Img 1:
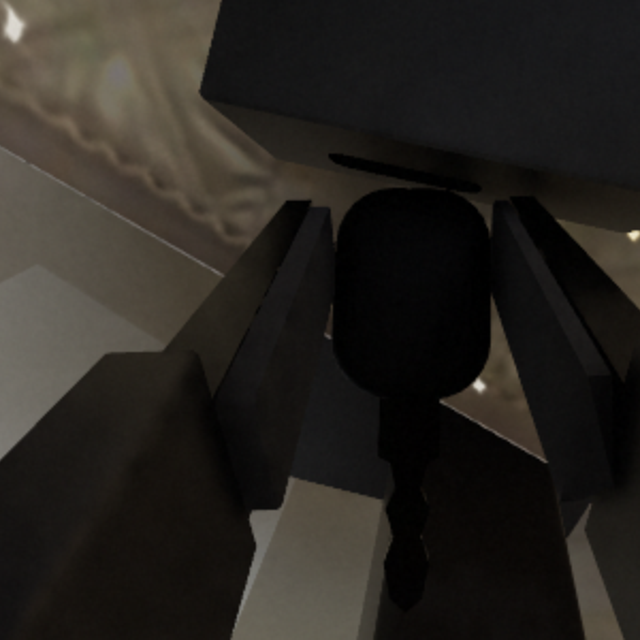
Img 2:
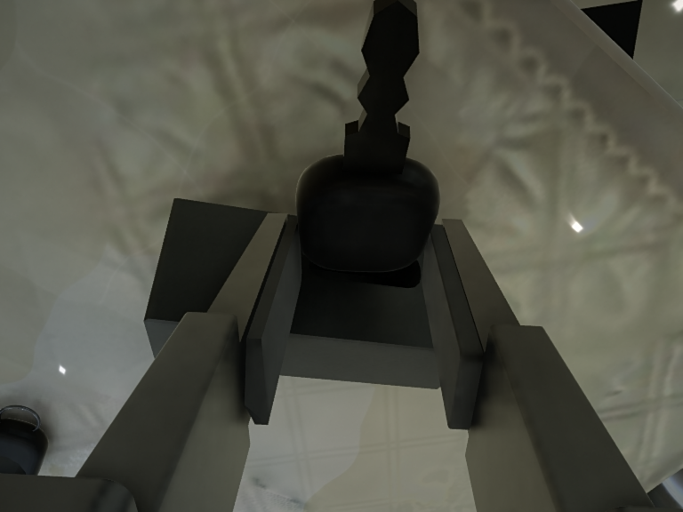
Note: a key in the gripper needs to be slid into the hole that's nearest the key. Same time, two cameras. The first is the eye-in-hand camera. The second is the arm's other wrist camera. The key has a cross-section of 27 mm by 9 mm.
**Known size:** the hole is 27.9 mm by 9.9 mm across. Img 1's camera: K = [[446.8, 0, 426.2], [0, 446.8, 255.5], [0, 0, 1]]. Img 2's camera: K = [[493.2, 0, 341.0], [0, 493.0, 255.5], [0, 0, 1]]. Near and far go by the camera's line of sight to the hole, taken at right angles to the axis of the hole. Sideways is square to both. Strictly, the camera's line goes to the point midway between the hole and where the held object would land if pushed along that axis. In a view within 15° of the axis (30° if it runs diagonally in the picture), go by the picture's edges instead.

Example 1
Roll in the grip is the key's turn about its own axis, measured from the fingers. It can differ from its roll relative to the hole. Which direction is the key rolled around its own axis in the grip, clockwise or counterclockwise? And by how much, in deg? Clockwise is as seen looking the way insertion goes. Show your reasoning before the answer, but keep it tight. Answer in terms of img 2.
Across its leading end, its midline runs from (321, 257) to (395, 260)
Square in the fingers, that would run from (321, 256) to (395, 261)
So it's rolled about 1° counterclockwise
Final answer: Counterclockwise, 1 deg
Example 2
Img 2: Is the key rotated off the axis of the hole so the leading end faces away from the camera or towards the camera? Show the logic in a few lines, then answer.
Leading end at (358, 259)
50 mm back along its center line: (381, 108)
If it were straight, that would be at (442, 93)
The difference has a component of 34.2 px towards the camera
At about 4.41 px/mm, that's 34.2 / 4.41 = 7.8 mm
Its back end leans asin(7.8 / 50) = 9° that way, so its leading end points away from the camera
Final answer: Away
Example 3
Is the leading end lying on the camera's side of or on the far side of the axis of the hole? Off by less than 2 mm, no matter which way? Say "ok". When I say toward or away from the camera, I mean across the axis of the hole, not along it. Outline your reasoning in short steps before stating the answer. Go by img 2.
Img 2: leading end at (358, 259), hole at (365, 264)
Img 1: leading end at (415, 190), hole at (405, 174)
Let g be the gap along the axis, d the offset away from img 2's camera, and s the offset to the right in img 2
s ≈ -2.1 mm
In img 2 it looks 0.4 mm out along the axis: 0.55 g + 0.83 d + 0.01 s = 0.4
In img 1 it looks 2.3 mm out along the axis: 0.98 g + 0.2 d - 0.07 s = 2.3
Solving: g = 2.4 mm, d = -1.1 mm
Final answer: ok
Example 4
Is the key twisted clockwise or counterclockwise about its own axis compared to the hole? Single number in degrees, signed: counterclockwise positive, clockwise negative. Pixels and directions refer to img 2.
1
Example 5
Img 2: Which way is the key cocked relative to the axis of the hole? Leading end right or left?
Right
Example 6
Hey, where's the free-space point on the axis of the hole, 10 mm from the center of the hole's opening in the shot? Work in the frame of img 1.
(393, 228)
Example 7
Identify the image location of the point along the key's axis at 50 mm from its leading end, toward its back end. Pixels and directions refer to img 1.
(407, 486)
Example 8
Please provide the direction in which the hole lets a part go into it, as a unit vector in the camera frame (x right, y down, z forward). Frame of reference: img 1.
[0.21, -0.98, 0.05]
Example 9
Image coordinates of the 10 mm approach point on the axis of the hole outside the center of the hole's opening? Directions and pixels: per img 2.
(377, 243)
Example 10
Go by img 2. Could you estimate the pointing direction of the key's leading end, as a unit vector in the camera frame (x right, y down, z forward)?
[-0.04, 0.44, 0.90]
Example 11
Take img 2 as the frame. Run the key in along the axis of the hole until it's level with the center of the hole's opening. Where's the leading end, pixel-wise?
(356, 264)
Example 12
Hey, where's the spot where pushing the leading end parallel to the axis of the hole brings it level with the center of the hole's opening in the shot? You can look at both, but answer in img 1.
(418, 176)
